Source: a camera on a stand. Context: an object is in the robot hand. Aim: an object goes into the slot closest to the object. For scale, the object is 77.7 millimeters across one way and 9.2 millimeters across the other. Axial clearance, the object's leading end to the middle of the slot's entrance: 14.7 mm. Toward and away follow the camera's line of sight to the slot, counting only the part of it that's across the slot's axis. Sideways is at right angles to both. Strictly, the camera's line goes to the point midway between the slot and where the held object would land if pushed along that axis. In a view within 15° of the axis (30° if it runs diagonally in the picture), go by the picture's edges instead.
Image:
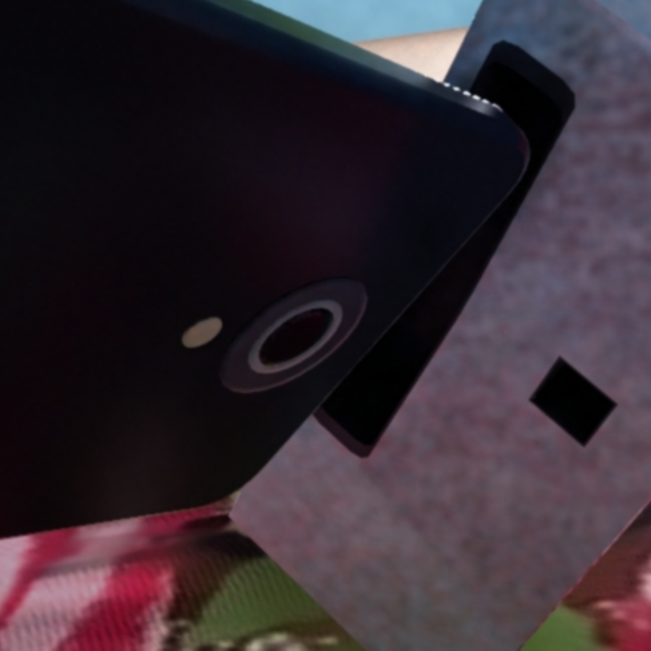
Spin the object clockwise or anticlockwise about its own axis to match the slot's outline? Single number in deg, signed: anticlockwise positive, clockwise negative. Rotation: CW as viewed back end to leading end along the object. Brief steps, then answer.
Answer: Across its leading end, its midline runs from x=238, y=467 to x=517, y=153
Matched to the slot, that would run from x=243, y=475 to x=511, y=146
So it's rolled about 3° clockwise
=> 3
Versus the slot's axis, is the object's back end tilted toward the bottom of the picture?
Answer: No
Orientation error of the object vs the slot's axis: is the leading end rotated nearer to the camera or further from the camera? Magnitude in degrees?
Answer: Further, 19 degrees
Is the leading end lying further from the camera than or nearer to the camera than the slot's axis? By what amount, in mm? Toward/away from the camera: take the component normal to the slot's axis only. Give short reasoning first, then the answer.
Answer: Leading end at x=371, y=317, slot at x=425, y=278
Gap along the axis ≈ 14.7 mm
Pushed straight in, it lands at x=425, y=276
Its miss has a component of 1.3 px nearer to the camera
Scale that way ≈ 4.43 px/mm
Offset = 1.3 / 4.43 = 0.3 mm
=> Nearer, 0.3 mm
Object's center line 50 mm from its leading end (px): x=104, y=298
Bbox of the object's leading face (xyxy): [226, 134, 534, 488]
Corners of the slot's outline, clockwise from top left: x=492, y=53, x=573, y=115, x=372, y=454, x=313, y=401
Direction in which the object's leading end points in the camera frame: [0.49, 0.19, 0.85]
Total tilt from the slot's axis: 29 degrees
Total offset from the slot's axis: 0.3 mm
